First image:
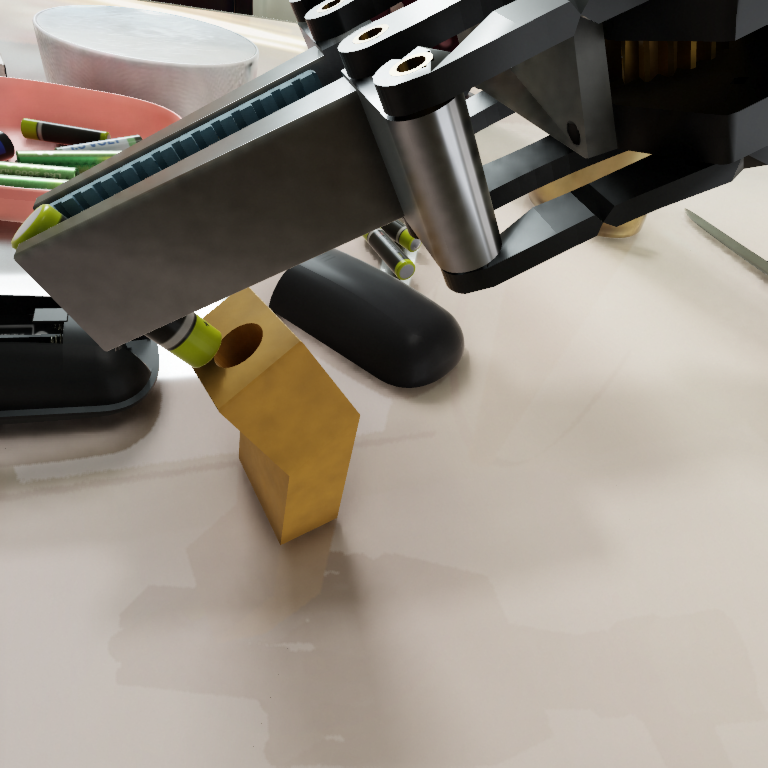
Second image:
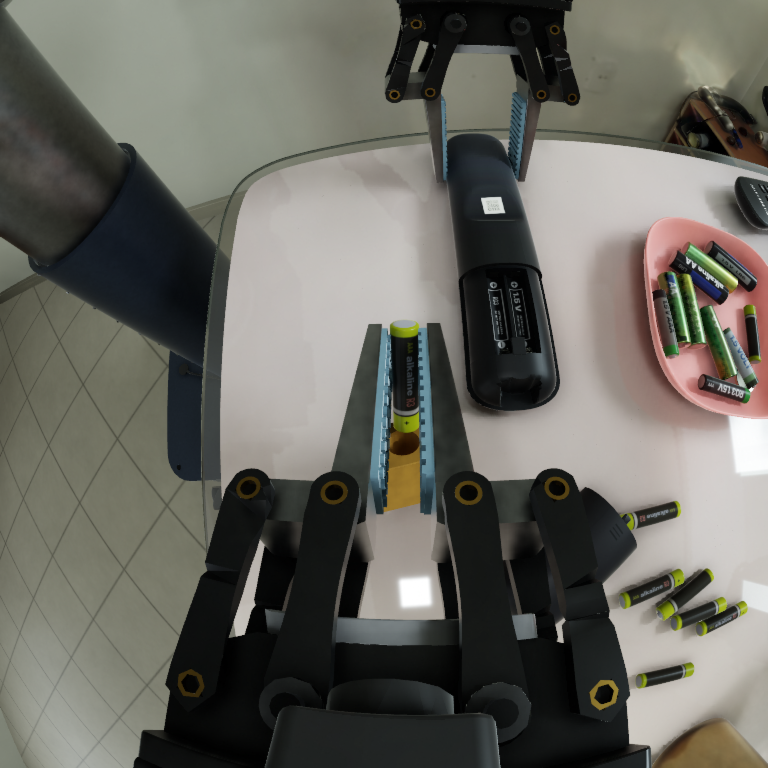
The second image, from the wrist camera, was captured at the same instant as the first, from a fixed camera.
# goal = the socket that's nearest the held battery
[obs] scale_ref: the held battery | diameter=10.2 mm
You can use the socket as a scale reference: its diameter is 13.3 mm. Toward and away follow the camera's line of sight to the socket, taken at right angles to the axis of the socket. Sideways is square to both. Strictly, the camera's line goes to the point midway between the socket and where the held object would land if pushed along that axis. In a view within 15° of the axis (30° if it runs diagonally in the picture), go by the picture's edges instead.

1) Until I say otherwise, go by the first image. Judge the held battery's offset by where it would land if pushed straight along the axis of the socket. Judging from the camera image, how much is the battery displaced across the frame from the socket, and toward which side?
5.7 mm toward the left

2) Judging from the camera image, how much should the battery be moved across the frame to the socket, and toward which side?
5.7 mm toward the right

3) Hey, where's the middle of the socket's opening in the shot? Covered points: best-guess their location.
(238, 344)

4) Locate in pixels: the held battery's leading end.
(211, 352)

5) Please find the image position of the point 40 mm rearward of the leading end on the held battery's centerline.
(49, 238)

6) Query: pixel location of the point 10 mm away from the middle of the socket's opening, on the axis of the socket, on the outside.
(211, 316)

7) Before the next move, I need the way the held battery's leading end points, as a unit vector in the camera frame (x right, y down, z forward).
[0.57, 0.50, 0.65]

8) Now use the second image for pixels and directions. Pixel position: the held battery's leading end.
(406, 428)

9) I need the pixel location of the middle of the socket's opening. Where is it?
(402, 442)

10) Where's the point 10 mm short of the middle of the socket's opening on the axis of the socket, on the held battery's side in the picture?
(401, 424)

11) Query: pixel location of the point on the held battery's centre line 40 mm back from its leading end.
(404, 335)

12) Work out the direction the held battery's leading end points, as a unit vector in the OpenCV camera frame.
[0.04, 0.87, 0.49]

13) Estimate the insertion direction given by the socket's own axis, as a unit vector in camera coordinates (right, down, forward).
[0.08, 0.77, 0.64]

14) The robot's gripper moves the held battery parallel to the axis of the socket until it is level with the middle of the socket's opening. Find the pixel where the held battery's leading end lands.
(406, 429)

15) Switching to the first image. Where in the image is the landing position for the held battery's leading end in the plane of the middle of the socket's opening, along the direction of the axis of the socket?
(213, 355)
